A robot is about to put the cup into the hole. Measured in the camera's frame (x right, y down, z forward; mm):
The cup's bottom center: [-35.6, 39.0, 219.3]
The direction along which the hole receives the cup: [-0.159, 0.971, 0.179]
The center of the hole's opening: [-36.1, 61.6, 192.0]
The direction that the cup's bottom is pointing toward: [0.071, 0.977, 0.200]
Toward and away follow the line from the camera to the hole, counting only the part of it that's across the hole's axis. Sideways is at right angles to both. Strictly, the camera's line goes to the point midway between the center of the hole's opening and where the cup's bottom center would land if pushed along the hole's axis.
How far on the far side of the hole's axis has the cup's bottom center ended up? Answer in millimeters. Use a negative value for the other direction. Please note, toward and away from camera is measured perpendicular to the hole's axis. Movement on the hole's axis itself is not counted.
31

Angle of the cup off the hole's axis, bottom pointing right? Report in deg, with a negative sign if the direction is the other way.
13

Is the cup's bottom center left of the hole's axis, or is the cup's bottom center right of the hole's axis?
Right
